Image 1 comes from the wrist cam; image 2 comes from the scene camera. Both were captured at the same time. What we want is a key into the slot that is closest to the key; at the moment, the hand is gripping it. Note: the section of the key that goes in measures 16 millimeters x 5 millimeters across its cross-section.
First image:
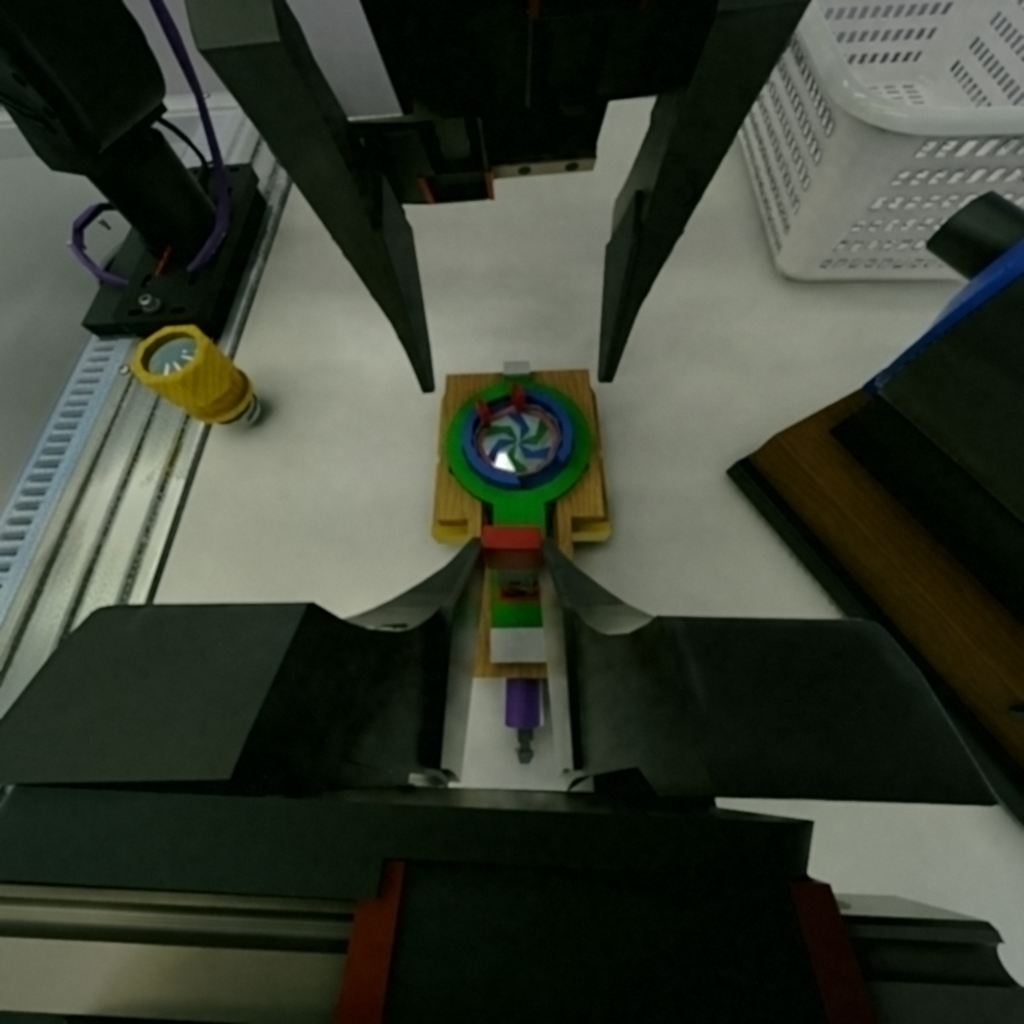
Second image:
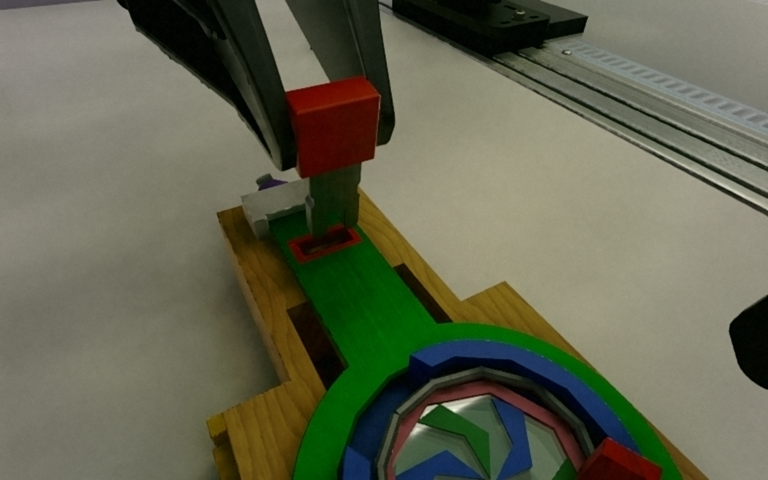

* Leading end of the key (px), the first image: (514, 585)
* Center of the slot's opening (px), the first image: (520, 590)
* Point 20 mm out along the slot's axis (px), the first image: (519, 583)
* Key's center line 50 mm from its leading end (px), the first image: (512, 539)
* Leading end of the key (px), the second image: (333, 231)
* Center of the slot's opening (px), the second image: (325, 241)
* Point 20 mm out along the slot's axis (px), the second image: (320, 193)
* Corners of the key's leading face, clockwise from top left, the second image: (310, 234), (350, 221), (355, 228), (314, 242)
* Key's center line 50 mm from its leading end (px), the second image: (332, 100)
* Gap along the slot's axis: 4.6 mm
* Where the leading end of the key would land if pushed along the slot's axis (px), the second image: (334, 242)
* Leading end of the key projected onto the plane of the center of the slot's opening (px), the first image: (515, 586)

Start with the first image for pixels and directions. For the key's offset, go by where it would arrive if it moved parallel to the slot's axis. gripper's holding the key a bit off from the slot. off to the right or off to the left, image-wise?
to the left

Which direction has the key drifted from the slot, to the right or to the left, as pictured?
It has drifted to the left.

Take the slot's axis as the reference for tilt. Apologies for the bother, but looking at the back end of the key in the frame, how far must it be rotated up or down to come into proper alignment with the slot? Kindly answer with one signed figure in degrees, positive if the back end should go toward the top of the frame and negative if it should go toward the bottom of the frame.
-10°

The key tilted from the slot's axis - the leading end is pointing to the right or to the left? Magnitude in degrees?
Left, 1°

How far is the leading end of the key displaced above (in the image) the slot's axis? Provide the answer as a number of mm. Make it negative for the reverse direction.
1.7

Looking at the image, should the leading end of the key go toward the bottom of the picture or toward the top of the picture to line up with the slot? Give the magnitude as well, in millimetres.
Down, 1.7 mm

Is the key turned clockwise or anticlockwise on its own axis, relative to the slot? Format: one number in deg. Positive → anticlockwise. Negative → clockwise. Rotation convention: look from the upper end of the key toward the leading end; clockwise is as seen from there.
-2
